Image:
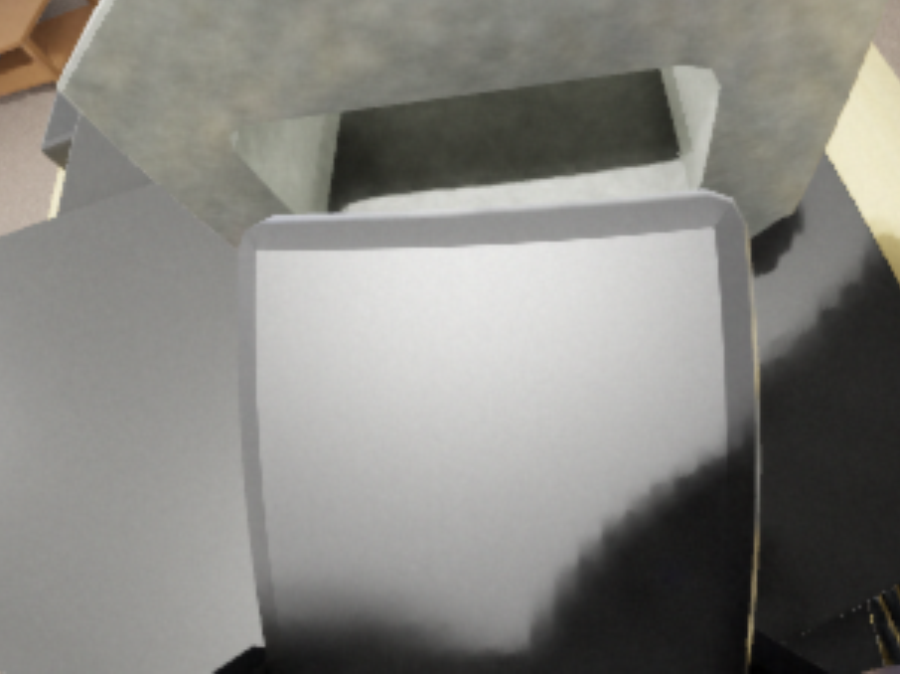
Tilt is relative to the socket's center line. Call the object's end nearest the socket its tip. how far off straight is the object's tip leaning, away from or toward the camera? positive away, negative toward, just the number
-19°
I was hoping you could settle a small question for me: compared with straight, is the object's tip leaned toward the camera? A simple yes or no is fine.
Yes
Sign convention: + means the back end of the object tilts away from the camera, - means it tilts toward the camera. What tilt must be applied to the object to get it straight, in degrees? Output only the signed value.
-19
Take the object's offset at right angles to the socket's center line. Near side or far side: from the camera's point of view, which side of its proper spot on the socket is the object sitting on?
Far side
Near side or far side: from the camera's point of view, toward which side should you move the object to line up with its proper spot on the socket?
Near side
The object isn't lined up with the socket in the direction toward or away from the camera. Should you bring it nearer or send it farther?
Nearer
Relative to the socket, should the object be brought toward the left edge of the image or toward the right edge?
It should be brought toward the left edge.
